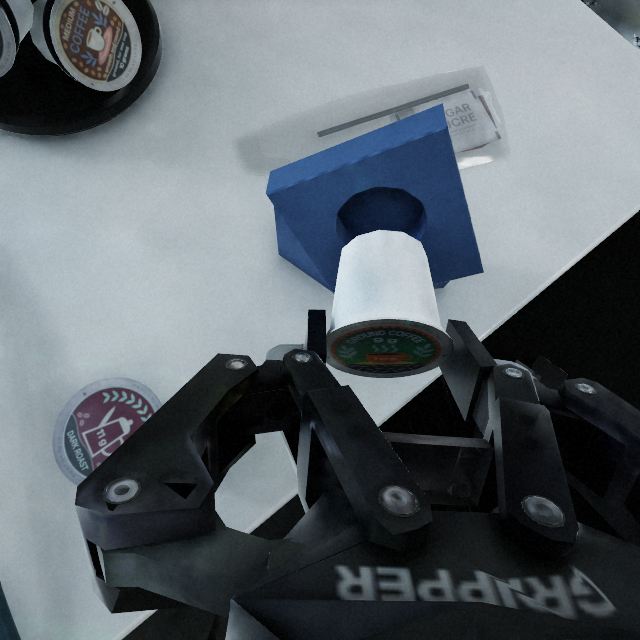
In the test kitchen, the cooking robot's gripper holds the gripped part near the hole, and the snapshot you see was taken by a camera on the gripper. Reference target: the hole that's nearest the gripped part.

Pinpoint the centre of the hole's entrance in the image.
[380, 224]
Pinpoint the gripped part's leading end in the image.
[382, 257]
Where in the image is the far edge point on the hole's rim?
[381, 257]
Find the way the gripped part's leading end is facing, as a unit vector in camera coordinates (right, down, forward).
[0.05, -0.86, 0.50]
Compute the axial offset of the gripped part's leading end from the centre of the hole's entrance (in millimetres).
12.7 mm
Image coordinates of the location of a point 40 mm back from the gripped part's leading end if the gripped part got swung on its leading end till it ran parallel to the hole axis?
[384, 333]
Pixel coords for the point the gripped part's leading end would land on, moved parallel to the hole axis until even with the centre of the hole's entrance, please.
[381, 237]
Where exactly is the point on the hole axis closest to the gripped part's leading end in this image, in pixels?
[381, 245]
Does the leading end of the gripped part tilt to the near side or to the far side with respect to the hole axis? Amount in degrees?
near side, 6°
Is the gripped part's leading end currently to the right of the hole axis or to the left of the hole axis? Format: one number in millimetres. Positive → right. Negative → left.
0.2
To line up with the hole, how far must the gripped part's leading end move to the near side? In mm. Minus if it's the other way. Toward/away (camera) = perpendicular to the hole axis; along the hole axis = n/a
7.4
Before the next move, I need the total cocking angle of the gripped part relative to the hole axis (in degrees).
6°
